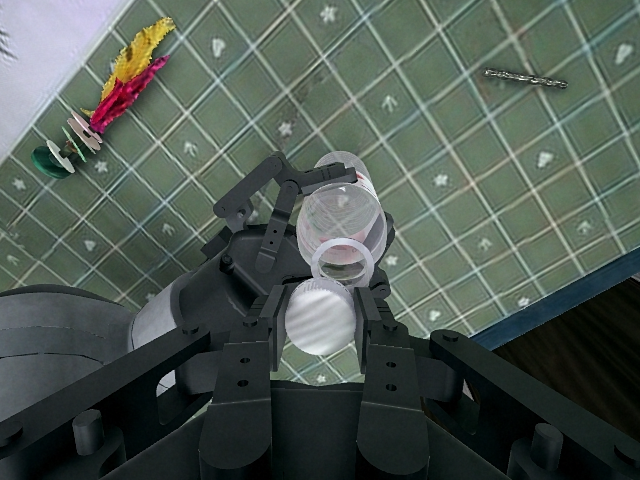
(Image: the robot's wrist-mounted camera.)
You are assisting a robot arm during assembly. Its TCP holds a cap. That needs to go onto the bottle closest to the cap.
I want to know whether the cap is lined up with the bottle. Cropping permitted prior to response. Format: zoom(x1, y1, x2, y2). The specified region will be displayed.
zoom(250, 170, 440, 360)
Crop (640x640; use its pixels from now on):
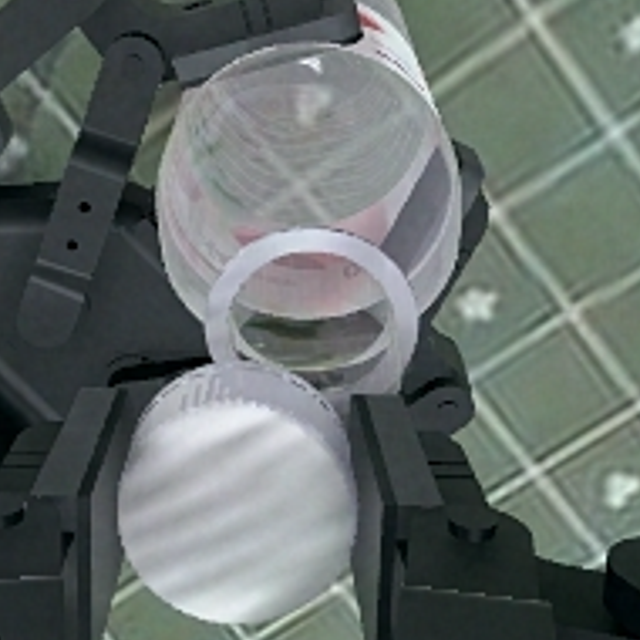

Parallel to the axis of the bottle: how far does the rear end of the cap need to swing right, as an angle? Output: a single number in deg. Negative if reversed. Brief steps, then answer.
Leading end at (239, 466)
10 mm back along its center line: (238, 497)
If it were straight, that would be at (236, 510)
The difference has a component of 1.3 px right
At about 7.54 px/mm, that's 1.3 / 7.54 = 0.2 mm
Its rear end leans asin(0.2 / 10) = 1° that way, so its leading end points left
Final answer: -1

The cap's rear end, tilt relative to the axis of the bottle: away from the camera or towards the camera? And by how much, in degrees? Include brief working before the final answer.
If it were straight, the cap would be seen about 35° from end-on
It's seen about 23° from end-on
Its rear end leans 35 - 23 = 12° towards the camera, so its leading end points away from the camera
Final answer: 12° towards

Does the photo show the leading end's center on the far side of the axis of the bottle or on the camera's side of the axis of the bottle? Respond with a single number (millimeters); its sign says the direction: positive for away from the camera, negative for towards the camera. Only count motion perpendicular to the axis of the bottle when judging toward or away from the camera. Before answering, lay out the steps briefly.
Leading end at (239, 466), bottle at (311, 327)
Gap along the axis ≈ 22.6 mm
Pushed straight on, it lands at (245, 383)
Its miss has a component of 57.9 px away from the camera
Scale that way ≈ 5.56 px/mm
Offset = 57.9 / 5.56 = 10.4 mm
Final answer: 10.4
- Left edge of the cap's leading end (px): (128, 464)
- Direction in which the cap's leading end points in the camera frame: [0.03, -0.20, 0.98]
